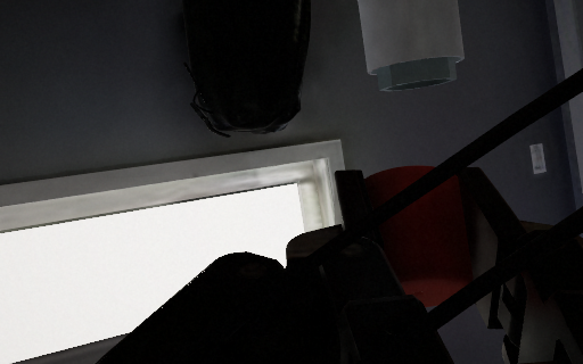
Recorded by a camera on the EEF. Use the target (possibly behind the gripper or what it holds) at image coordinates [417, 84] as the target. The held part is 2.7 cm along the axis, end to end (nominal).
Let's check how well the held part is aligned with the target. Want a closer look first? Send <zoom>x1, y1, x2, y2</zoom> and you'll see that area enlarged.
<zoom>253, 0, 583, 330</zoom>
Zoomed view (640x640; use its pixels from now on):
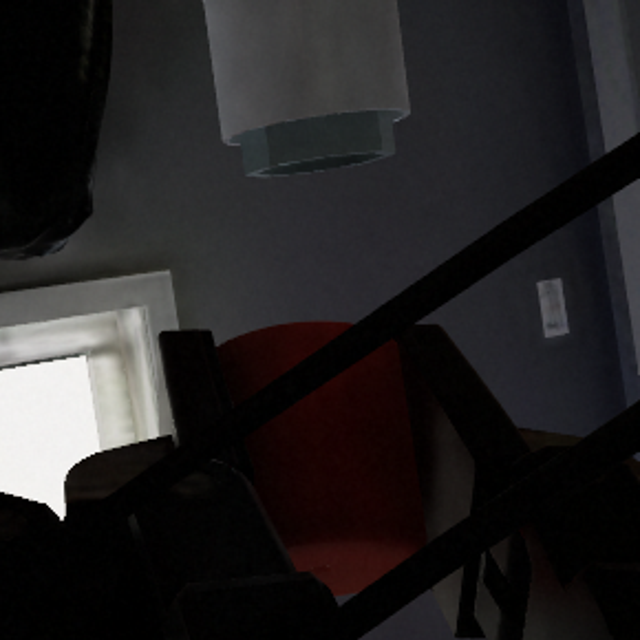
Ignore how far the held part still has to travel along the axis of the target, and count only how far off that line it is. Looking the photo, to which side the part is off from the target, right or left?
Left
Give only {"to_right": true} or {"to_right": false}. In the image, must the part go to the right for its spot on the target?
{"to_right": true}
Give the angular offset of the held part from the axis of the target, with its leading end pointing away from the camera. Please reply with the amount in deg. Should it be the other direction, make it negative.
+28
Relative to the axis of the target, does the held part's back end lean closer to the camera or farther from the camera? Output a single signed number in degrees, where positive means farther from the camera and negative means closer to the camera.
-28
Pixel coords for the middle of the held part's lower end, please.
[296, 368]
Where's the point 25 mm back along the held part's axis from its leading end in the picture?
[320, 558]
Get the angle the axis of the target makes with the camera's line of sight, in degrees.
84°
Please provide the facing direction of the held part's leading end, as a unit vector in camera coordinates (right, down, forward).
[-0.04, -0.89, 0.45]
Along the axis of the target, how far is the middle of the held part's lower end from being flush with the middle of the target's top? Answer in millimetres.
25 mm
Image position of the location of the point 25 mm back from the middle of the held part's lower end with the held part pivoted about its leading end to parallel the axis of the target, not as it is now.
[321, 564]
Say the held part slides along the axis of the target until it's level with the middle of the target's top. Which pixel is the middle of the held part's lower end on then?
[271, 171]
